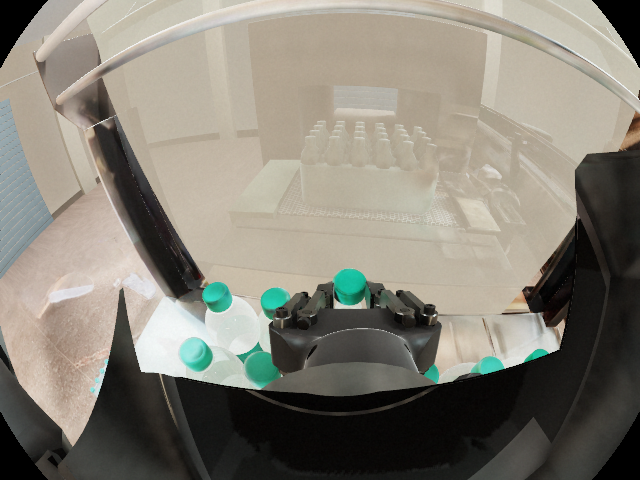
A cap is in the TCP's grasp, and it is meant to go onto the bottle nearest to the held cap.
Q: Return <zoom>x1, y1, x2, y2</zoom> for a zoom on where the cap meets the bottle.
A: <zoom>310, 240, 410, 340</zoom>
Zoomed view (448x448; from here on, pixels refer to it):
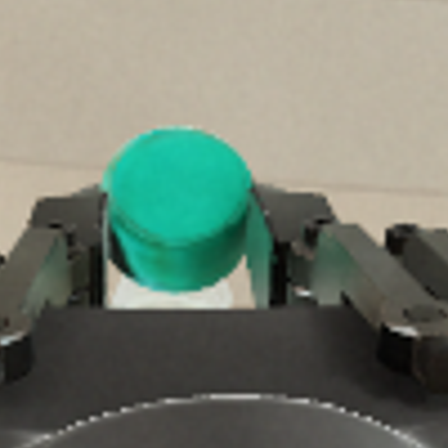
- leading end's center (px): [175, 231]
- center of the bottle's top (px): [172, 295]
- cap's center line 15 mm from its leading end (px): [177, 190]
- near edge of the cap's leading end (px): [169, 295]
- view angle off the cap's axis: 33.2 degrees
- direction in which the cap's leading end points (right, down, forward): [0.06, 0.71, 0.70]
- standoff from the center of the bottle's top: 12.9 mm
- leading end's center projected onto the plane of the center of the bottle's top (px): [172, 268]
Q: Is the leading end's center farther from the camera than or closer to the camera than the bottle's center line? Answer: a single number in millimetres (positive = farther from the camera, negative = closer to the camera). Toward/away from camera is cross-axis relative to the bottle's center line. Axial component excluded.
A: 7.3
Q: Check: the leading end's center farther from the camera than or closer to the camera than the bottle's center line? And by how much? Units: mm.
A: farther, 7.3 mm
